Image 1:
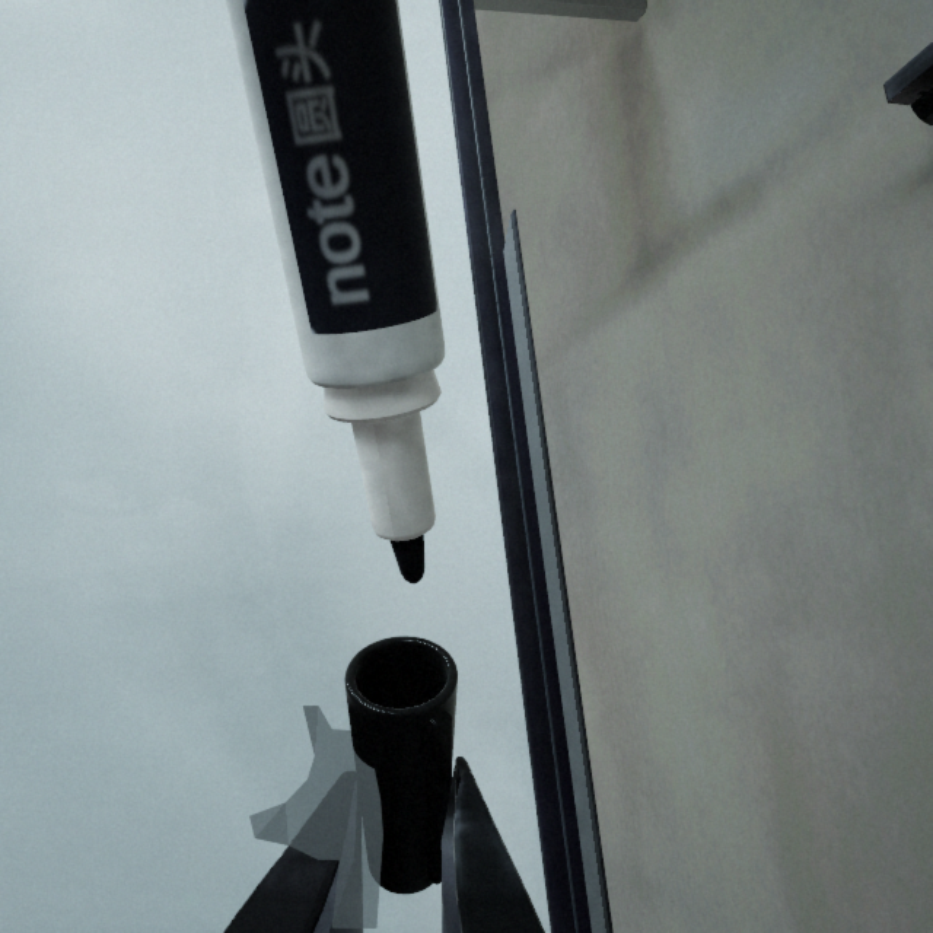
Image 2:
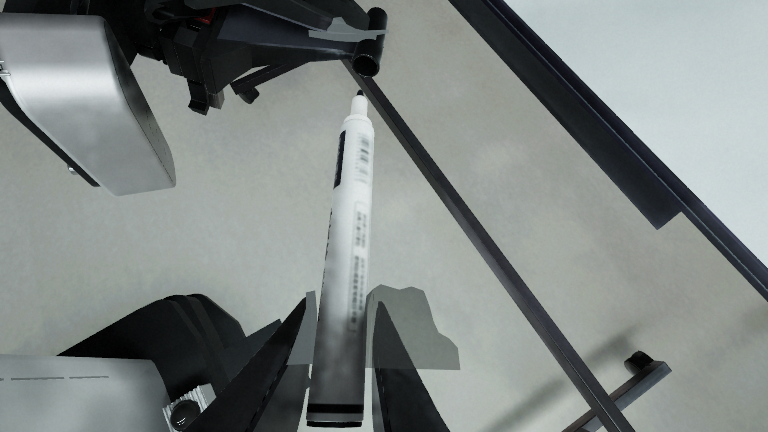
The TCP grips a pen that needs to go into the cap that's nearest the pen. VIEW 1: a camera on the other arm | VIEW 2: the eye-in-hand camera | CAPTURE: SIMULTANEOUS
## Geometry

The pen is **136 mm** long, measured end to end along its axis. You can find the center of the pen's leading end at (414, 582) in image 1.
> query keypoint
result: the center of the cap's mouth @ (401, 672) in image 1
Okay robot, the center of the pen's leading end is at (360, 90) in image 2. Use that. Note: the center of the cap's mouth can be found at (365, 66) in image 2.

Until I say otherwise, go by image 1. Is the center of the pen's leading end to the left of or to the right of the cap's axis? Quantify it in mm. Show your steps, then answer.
Leading end at (414, 582), cap at (401, 672)
Gap along the axis ≈ 13.6 mm
Pushed straight in, it lands at (415, 668)
Its miss has a component of 14.2 px right
Scale that way ≈ 7.89 px/mm
Offset = 14.2 / 7.89 = 1.8 mm
=> Right, 1.8 mm
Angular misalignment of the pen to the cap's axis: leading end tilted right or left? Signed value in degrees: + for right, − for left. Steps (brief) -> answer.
Leading end at (414, 582)
50 mm back along its center line: (335, 127)
If it were straight, that would be at (410, 123)
The difference has a component of 77.1 px left
At about 10.98 px/mm, that's 77.1 / 10.98 = 7.0 mm
Its tail end leans asin(7.0 / 50) = 8° that way, so its leading end points right
=> 8
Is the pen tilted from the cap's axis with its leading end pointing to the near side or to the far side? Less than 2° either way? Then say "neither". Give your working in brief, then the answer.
If it were straight, the pen would be seen about 54° from end-on
It's seen about 60° from end-on
Its tail end leans 60 - 54 = 6° to the far side, so its leading end points to the near side
=> Near side
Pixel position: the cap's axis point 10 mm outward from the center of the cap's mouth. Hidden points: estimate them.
(400, 609)
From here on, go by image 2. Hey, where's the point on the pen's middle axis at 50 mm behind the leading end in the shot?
(354, 173)
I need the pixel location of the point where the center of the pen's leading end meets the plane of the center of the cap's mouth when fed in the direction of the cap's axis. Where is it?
(365, 69)
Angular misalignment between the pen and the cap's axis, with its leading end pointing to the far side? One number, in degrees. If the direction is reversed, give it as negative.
8
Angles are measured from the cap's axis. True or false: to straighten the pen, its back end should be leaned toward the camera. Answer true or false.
false
